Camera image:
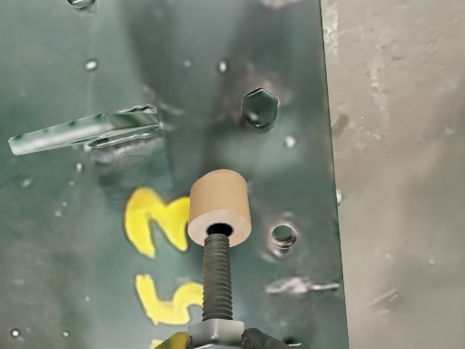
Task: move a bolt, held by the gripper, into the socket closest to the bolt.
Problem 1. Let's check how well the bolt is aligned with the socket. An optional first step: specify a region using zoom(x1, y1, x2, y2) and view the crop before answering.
zoom(100, 139, 310, 349)
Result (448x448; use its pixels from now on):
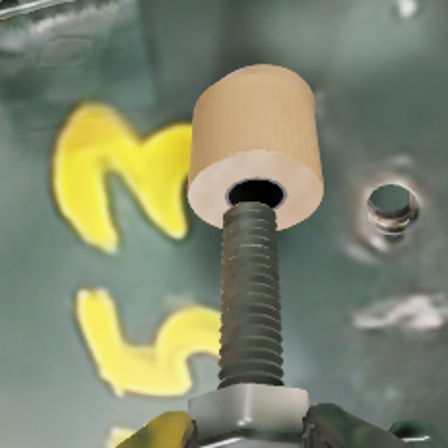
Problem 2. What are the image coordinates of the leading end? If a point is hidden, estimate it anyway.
(249, 214)
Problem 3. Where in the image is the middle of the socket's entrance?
(256, 196)
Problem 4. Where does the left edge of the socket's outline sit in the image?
(228, 197)
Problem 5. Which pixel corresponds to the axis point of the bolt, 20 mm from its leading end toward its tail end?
(250, 331)
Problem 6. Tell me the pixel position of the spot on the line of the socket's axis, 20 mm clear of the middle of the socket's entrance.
(258, 291)
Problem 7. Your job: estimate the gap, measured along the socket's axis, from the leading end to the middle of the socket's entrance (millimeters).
12 mm
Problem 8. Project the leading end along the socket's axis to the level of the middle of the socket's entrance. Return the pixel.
(248, 161)
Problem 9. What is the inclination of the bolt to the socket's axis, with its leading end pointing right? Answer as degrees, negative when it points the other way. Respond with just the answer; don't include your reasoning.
+1
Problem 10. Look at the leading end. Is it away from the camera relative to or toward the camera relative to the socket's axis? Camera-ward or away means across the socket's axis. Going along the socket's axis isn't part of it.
Toward
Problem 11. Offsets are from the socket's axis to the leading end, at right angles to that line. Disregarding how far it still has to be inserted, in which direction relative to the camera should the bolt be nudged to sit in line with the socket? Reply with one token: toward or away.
away
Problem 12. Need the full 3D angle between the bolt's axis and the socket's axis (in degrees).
1°
